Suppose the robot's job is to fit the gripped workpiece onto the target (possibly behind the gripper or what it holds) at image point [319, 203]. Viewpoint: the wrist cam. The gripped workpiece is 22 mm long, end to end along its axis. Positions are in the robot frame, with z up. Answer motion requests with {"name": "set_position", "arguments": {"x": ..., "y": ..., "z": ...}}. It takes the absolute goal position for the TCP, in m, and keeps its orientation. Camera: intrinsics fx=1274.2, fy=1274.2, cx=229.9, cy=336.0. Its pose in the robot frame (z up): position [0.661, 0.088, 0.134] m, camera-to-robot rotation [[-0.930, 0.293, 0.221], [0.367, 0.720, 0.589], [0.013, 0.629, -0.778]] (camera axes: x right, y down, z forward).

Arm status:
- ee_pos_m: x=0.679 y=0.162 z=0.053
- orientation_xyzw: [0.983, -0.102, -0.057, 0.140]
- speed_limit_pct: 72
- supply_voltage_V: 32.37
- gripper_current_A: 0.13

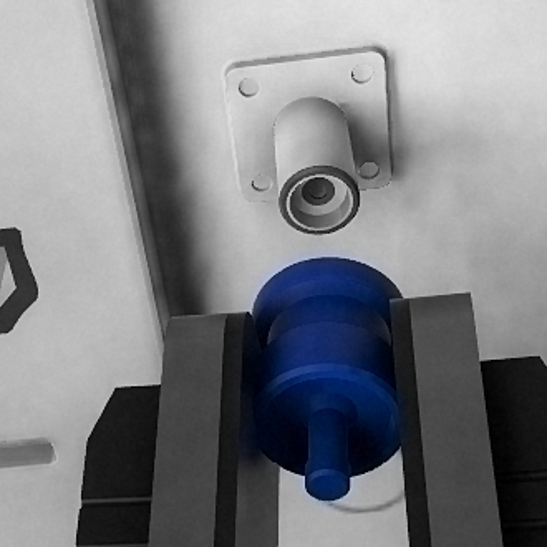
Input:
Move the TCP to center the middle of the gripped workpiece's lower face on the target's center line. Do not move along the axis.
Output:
{"name": "set_position", "arguments": {"x": 0.678, "y": 0.161, "z": 0.053}}

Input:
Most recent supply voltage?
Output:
32.37 V
